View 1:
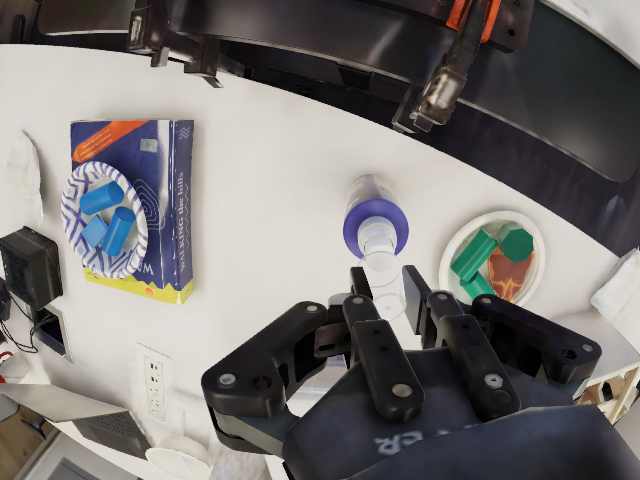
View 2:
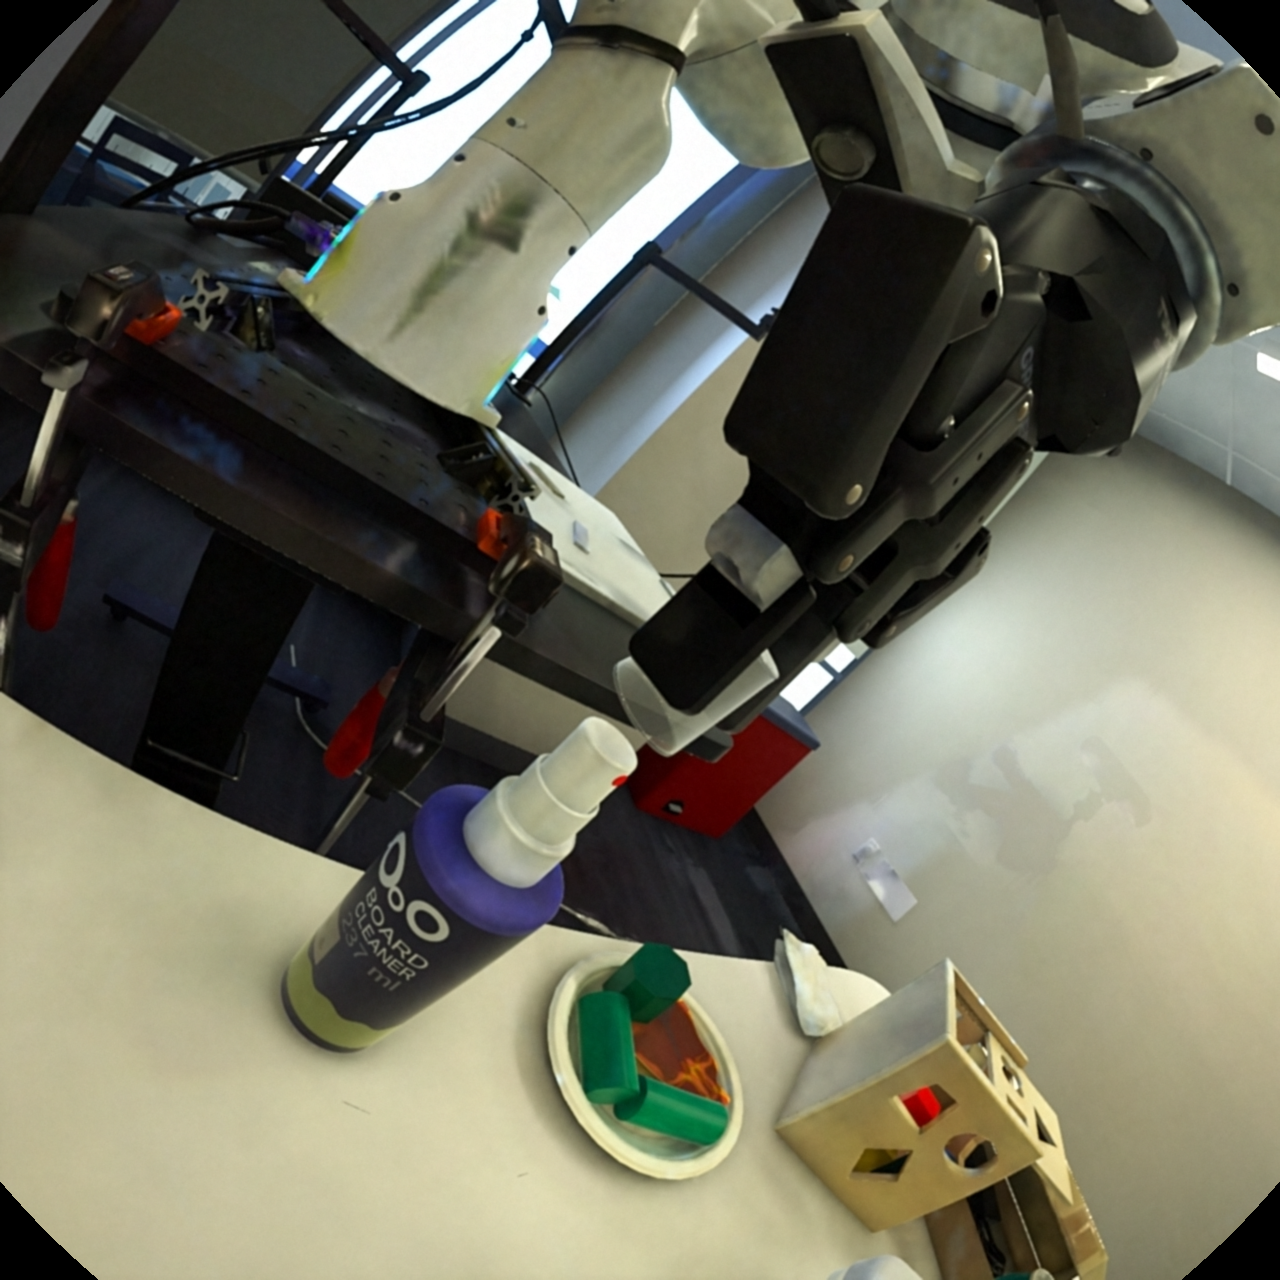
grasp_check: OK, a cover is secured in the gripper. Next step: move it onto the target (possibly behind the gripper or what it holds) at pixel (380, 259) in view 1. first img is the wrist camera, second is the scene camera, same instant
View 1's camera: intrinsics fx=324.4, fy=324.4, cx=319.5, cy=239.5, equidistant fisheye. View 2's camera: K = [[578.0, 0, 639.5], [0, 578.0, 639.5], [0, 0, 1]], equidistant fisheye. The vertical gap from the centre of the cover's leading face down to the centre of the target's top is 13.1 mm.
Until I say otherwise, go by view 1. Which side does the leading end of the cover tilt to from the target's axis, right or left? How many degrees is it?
4.1 degrees left

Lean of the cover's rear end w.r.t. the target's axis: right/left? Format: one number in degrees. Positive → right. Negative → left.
4.1

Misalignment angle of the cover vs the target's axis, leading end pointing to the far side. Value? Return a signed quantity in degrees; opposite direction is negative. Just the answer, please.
-12.7
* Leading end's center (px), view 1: [378, 269]
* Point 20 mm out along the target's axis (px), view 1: [382, 274]
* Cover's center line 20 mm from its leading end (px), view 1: [384, 292]
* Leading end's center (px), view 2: [645, 708]
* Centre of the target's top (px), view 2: [612, 742]
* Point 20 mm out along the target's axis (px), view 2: [667, 688]
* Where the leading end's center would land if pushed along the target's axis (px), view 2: [609, 743]
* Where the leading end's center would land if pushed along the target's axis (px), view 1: [377, 260]

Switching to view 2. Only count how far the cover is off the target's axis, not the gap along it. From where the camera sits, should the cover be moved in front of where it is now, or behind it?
behind

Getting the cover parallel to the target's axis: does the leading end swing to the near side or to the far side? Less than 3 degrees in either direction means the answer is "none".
none
